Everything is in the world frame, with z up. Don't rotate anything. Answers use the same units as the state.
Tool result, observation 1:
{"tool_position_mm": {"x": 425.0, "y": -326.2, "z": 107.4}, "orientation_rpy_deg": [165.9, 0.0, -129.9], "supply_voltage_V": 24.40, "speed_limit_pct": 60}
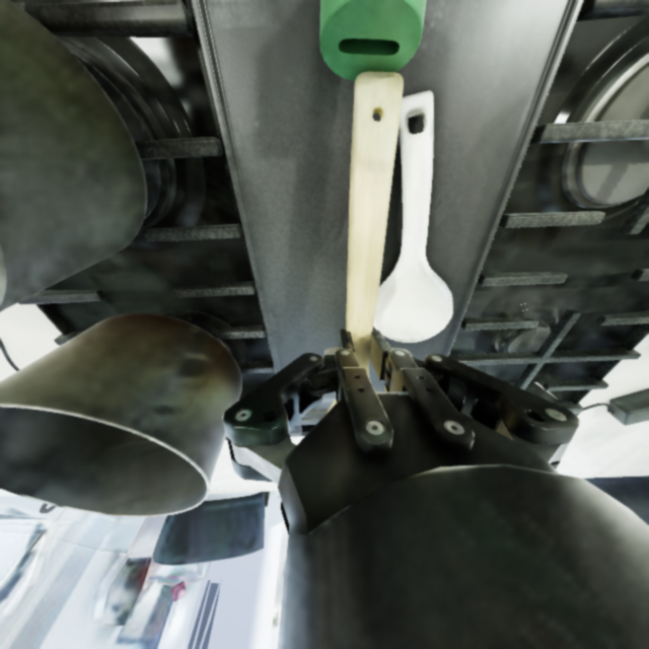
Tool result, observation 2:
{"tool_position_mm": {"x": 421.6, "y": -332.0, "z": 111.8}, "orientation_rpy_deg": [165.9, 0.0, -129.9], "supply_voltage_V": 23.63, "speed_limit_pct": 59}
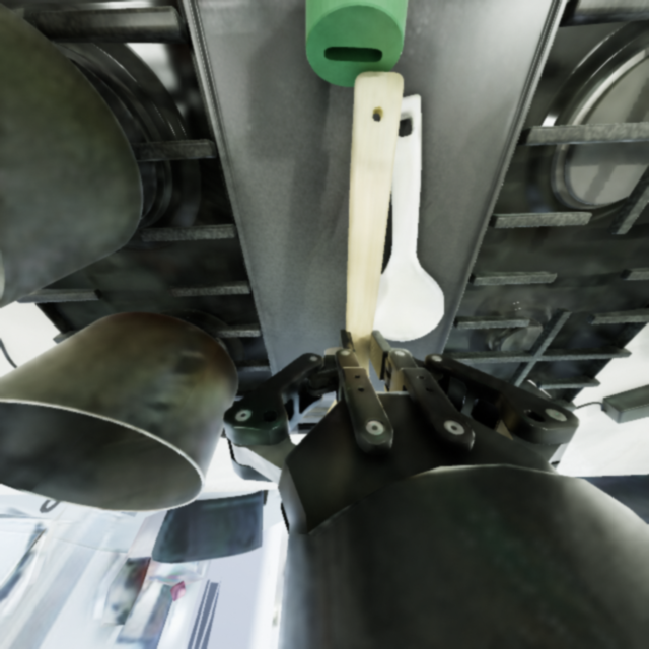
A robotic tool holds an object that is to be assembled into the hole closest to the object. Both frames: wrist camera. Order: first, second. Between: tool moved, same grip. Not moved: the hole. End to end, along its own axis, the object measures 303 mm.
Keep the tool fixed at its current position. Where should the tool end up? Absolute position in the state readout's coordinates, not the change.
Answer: {"x": 421.6, "y": -332.0, "z": 111.8}
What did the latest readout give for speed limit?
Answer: 59%
